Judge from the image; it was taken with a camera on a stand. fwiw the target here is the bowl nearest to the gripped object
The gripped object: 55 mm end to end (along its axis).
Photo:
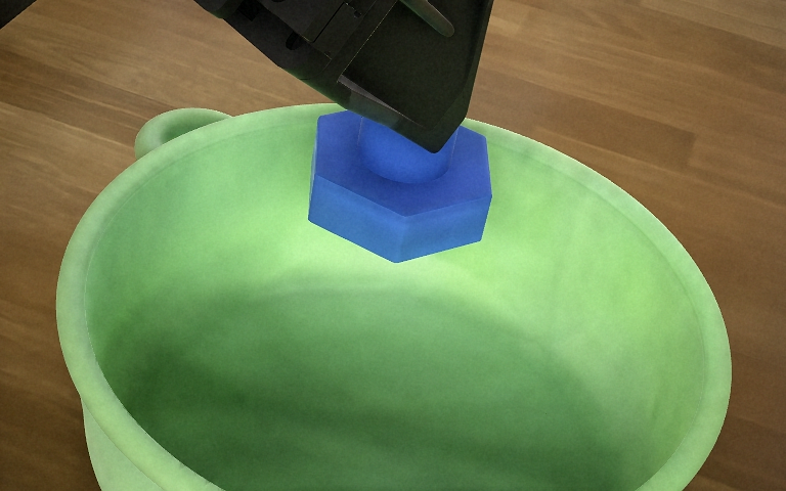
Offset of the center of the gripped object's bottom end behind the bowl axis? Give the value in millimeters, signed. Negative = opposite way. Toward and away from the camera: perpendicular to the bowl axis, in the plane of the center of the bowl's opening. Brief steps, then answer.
Bottom at (394, 201), bowl at (399, 290)
Gap along the axis ≈ 0.7 mm
Pushed straight in, it lands at (394, 203)
Its miss has a component of 84.4 px away from the viewer
Scale that way ≈ 2.62 px/mm
Offset = 84.4 / 2.62 = 32.2 mm
Answer: 32.2
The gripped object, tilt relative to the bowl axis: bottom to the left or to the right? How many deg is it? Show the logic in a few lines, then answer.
Bottom at (394, 201)
10 mm back along its center line: (400, 169)
If it were straight, that would be at (400, 169)
The difference has a component of 0.5 px to the right
At about 4.09 px/mm, that's 0.5 / 4.09 = 0.1 mm
Its rear end leans asin(0.1 / 10) = 1° that way, so its bottom points to the left
Answer: left, 1°
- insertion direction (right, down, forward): [-0.14, 0.76, 0.63]
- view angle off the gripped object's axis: 53°
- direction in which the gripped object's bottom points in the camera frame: [-0.15, 0.76, 0.63]
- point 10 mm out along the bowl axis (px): (405, 257)
